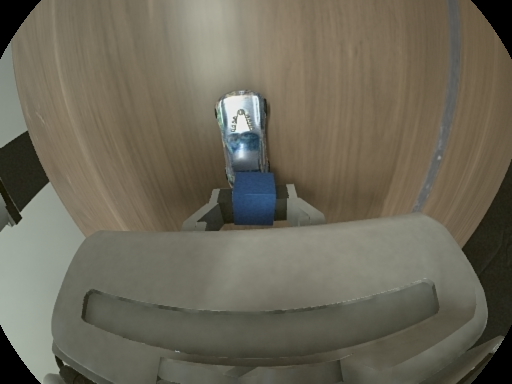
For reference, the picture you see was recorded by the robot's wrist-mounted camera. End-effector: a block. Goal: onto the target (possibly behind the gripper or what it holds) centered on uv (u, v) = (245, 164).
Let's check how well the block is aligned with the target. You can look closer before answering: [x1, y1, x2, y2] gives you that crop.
[200, 120, 320, 240]
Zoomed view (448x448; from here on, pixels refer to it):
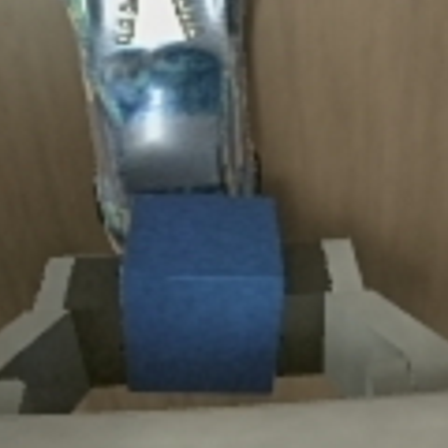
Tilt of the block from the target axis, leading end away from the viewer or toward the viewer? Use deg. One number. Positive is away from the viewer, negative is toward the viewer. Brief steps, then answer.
If it were straight, the block would be seen about 35° from end-on
It's seen about 35° from end-on
Its back end leans 35 - 35 = 0°
Final answer: 0
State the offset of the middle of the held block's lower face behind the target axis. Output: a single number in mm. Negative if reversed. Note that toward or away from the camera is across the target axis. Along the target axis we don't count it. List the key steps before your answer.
Leading end at (202, 251), target at (169, 164)
Gap along the axis ≈ 3.0 mm
Pushed straight on, it lands at (202, 242)
Its miss has a component of 77.2 px away from the viewer
Scale that way ≈ 4.67 px/mm
Offset = 77.2 / 4.67 = 16.5 mm
Final answer: 16.5
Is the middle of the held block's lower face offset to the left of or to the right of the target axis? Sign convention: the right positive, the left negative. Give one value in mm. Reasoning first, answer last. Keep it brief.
Leading end at (202, 251), target at (169, 164)
Gap along the axis ≈ 3.0 mm
Pushed straight on, it lands at (202, 242)
Its miss has a component of 35.7 px to the right
Scale that way ≈ 5.46 px/mm
Offset = 35.7 / 5.46 = 6.5 mm
Final answer: 6.5
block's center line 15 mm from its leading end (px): (201, 302)
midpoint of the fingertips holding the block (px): (202, 274)
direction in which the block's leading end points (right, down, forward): [0.00, -0.59, 0.81]
